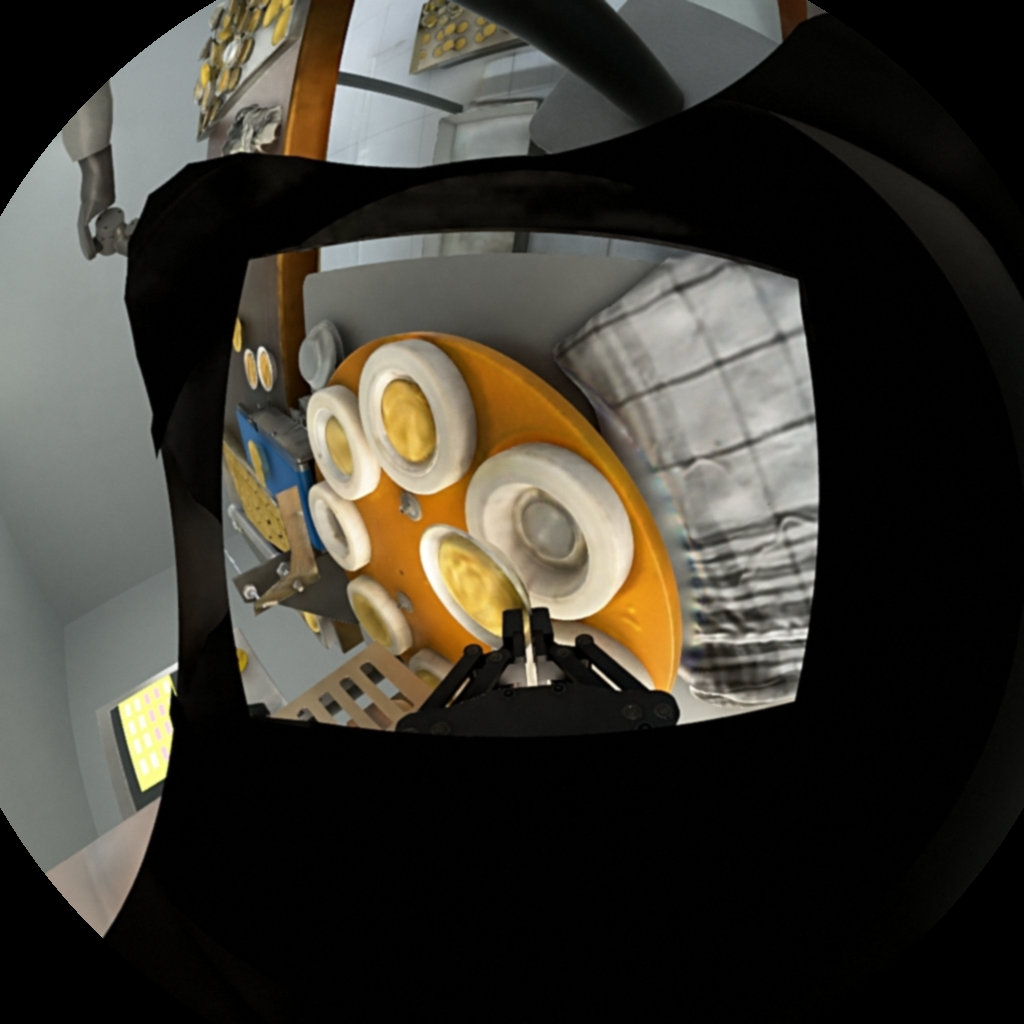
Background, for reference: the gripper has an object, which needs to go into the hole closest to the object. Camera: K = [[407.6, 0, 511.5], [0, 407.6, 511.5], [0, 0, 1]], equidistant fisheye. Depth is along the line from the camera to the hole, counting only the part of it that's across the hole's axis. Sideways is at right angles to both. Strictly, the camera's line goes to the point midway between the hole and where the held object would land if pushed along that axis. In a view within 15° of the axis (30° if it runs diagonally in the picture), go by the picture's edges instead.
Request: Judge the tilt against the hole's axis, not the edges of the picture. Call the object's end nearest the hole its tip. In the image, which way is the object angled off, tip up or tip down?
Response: Tip up

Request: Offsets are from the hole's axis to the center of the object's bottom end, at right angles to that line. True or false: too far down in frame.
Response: True

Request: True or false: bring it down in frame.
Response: False

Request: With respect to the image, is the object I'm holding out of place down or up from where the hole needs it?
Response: down

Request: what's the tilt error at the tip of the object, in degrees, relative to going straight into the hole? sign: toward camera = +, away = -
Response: +5°

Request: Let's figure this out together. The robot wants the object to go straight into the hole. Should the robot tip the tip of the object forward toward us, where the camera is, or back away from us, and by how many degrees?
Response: Back away from us, 5 degrees.
